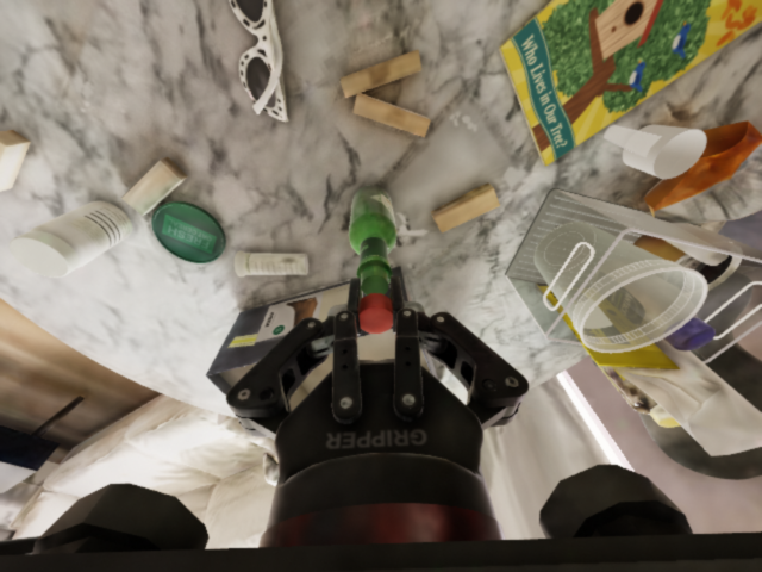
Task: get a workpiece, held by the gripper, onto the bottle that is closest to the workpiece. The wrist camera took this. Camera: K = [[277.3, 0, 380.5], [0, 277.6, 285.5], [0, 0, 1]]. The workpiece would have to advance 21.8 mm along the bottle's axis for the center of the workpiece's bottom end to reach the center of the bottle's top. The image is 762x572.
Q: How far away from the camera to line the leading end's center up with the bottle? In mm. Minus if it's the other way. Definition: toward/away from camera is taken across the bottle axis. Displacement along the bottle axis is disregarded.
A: -0.6
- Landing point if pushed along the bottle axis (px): (375, 287)
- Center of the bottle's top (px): (374, 286)
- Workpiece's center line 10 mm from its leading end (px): (376, 316)
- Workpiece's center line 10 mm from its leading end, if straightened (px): (376, 317)

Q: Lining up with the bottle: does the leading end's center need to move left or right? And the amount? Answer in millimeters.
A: Left, 0.3 mm
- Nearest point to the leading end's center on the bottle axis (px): (375, 306)

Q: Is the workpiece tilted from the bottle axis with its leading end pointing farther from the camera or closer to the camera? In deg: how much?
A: Farther, 3 deg
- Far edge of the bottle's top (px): (375, 297)
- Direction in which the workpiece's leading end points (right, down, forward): [-0.03, -0.55, 0.83]

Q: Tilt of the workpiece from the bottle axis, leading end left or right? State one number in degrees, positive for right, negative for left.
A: 0
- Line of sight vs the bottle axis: 37 deg
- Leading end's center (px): (375, 306)
